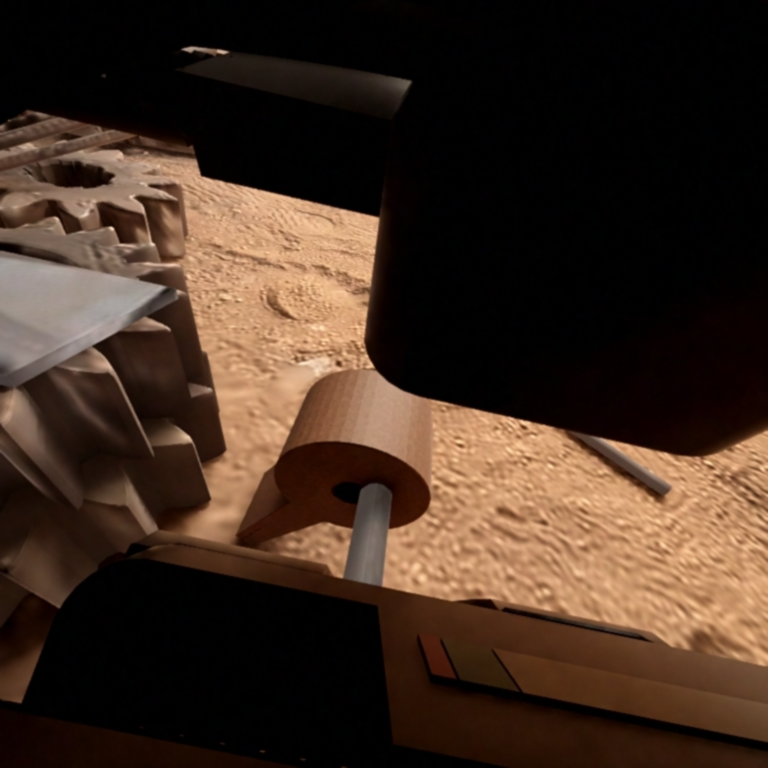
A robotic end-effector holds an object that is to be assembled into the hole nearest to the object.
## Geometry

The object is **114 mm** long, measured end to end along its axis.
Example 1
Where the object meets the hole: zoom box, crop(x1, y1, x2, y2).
crop(300, 420, 490, 610)
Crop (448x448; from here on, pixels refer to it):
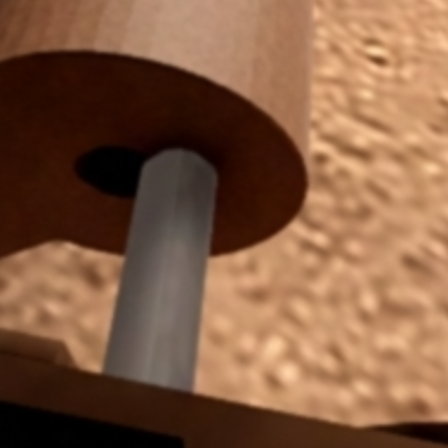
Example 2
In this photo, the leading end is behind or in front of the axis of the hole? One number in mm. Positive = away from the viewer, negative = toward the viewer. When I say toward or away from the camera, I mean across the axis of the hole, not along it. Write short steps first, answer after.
Leading end at (179, 174), hole at (120, 172)
Gap along the axis ≈ 1.0 mm
Pushed straight in, it lands at (179, 169)
Its miss has a component of 15.0 px toward the viewer
Scale that way ≈ 3.08 px/mm
Offset = 15.0 / 3.08 = 4.9 mm
Answer: -4.9
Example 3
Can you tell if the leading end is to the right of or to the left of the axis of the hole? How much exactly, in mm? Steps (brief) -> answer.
Leading end at (179, 174), hole at (120, 172)
Gap along the axis ≈ 1.0 mm
Pushed straight in, it lands at (179, 169)
Its miss has a component of 57.9 px to the right
Scale that way ≈ 5.89 px/mm
Offset = 57.9 / 5.89 = 9.8 mm
Answer: Right, 9.8 mm
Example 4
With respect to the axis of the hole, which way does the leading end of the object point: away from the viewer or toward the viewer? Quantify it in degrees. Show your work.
If it were straight, the object would be seen about 60° from end-on
It's seen about 52° from end-on
Its back end leans 60 - 52 = 8° toward the viewer, so its leading end points away from the viewer
Answer: Away, 8 deg
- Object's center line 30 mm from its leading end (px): (151, 356)
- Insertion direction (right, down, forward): [0.13, -0.66, 0.74]
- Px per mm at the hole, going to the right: 5.8
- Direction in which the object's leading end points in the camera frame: [0.11, -0.55, 0.83]
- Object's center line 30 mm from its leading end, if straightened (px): (147, 368)
